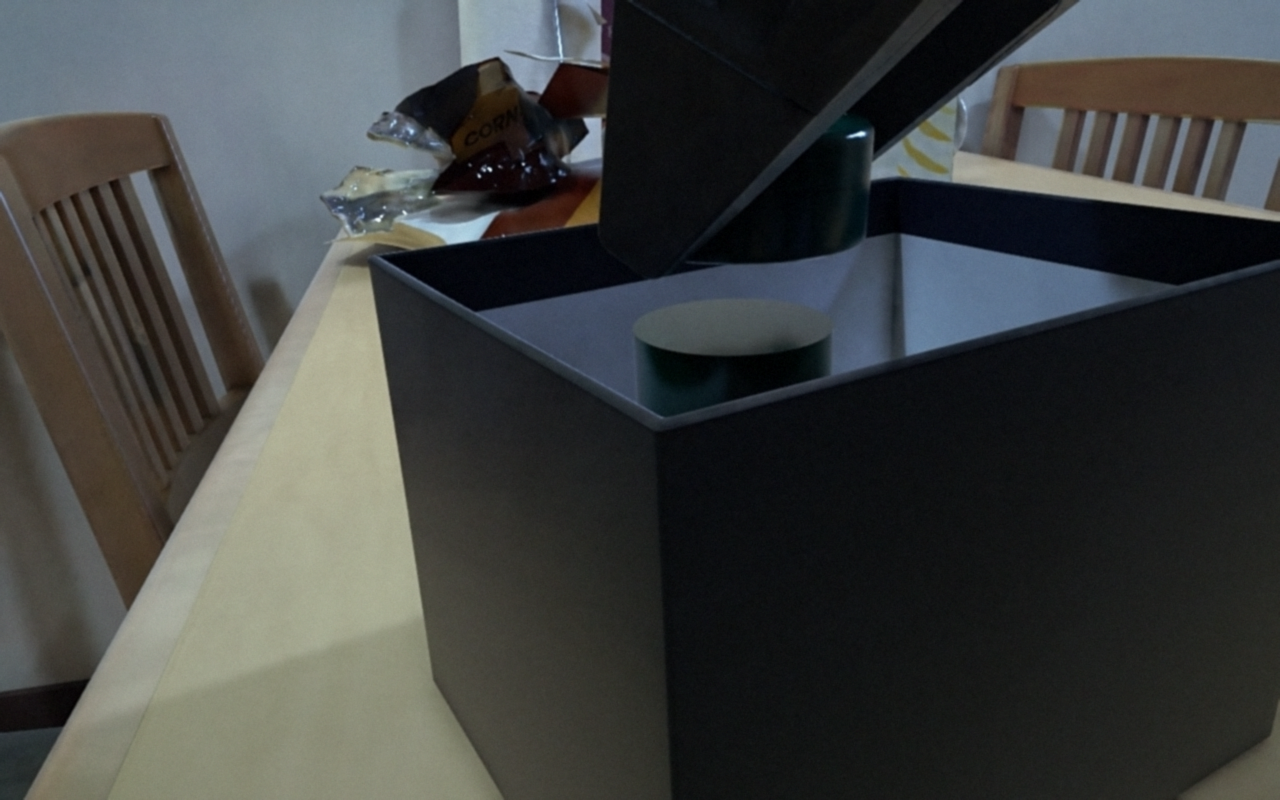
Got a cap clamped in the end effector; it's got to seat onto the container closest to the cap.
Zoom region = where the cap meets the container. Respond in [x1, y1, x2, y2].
[580, 80, 940, 440]
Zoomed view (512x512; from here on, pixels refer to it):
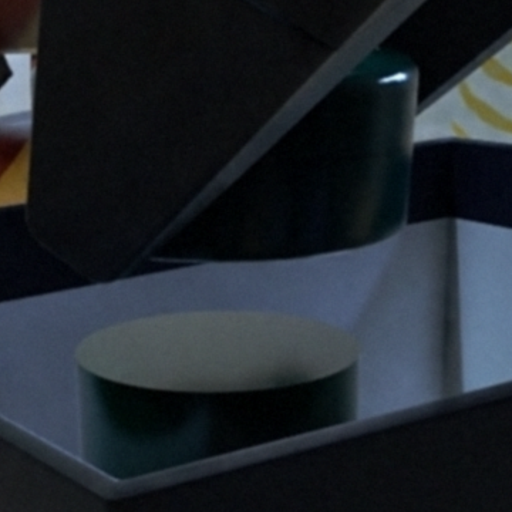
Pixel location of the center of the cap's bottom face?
[219, 224]
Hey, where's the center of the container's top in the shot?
[216, 347]
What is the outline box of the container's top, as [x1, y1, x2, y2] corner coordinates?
[74, 310, 361, 391]
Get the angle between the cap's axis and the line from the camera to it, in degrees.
79.3°
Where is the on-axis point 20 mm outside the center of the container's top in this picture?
[214, 161]
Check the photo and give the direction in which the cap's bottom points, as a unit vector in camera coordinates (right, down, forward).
[0.02, 0.94, 0.35]
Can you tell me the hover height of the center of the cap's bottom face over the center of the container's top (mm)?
12.7 mm
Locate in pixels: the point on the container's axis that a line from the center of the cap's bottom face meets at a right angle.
[215, 231]
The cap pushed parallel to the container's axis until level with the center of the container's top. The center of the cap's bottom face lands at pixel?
[220, 338]
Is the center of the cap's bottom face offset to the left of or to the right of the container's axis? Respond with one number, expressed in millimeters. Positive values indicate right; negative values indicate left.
0.4
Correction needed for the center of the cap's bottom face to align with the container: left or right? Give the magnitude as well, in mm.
left, 0.4 mm
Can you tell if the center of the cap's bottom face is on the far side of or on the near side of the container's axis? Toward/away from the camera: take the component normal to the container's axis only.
far side
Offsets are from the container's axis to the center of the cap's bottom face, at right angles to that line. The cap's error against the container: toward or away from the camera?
Away
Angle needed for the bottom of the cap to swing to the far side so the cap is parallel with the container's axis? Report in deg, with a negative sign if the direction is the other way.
0.5
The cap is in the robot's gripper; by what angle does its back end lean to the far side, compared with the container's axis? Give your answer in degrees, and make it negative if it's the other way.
0.5
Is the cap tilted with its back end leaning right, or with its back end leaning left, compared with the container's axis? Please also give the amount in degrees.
right, 1.2°
